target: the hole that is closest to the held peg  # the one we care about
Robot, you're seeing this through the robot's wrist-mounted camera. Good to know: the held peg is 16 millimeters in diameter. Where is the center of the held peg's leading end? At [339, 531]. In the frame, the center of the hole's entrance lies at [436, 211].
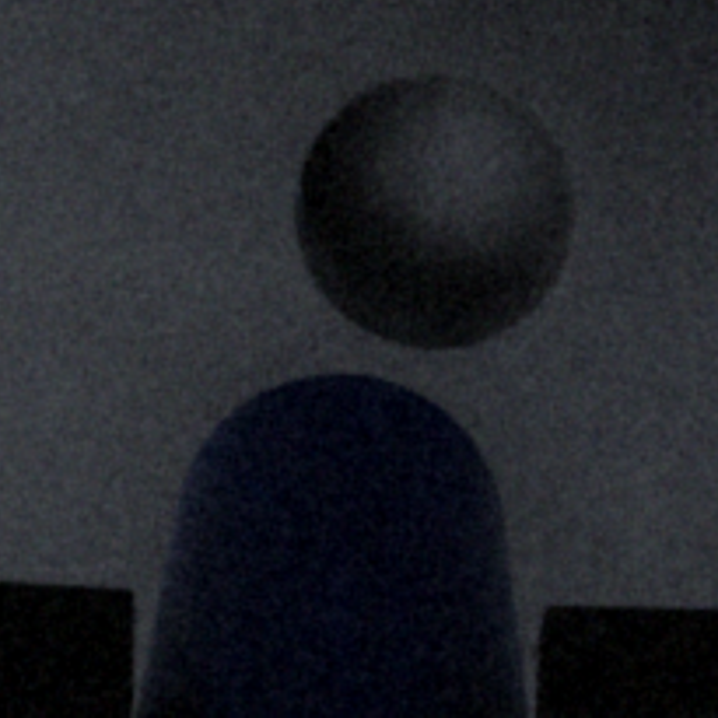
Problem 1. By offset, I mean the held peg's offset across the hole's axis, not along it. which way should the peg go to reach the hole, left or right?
right
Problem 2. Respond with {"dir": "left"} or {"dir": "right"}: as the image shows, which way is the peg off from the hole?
{"dir": "left"}
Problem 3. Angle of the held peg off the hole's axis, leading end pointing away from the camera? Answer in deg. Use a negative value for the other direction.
0
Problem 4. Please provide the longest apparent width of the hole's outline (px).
279 px
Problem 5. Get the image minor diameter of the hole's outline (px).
272 px
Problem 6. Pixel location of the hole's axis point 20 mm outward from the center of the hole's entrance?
[451, 334]
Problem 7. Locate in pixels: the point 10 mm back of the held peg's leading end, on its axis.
[335, 637]
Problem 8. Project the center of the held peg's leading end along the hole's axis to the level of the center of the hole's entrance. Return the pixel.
[342, 309]
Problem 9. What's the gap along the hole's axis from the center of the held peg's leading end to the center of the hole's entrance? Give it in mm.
29.3 mm
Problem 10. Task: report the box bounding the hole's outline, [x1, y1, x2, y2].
[297, 73, 576, 348]
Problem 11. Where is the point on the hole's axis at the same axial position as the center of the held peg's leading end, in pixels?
[459, 406]
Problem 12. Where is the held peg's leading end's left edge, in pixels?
[175, 538]
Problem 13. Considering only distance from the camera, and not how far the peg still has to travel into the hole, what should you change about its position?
Move it closer to the camera
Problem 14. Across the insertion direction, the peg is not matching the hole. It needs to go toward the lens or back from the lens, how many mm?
Toward the lens, 5.9 mm.
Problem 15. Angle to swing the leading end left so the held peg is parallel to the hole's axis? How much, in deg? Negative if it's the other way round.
+1
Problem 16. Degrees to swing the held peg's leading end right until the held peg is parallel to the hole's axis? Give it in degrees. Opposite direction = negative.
-1
